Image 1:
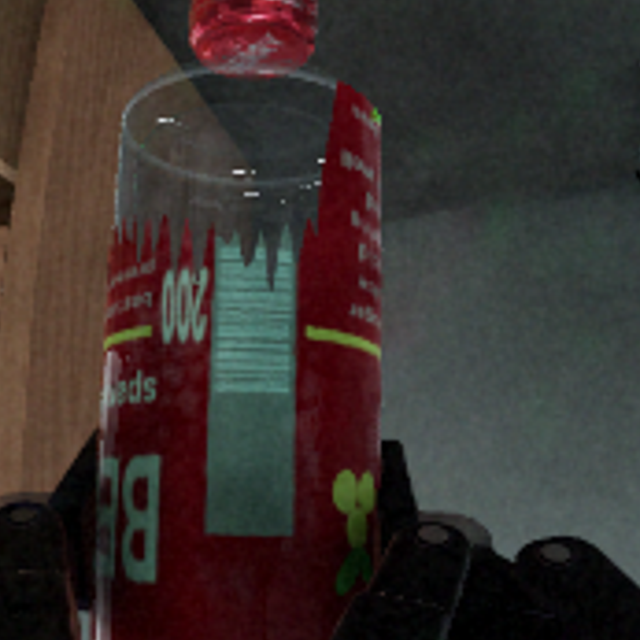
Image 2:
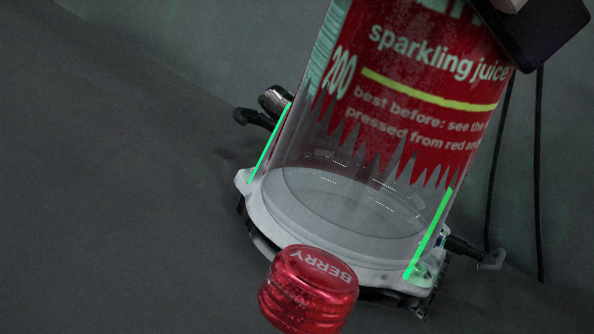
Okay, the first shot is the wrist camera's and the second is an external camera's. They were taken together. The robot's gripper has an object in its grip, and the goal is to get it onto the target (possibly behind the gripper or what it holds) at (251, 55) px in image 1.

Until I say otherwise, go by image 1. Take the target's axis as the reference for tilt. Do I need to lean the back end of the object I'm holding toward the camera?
No.

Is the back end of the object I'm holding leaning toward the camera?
Yes.

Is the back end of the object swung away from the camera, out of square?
No

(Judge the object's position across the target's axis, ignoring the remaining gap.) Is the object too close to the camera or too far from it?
Too far
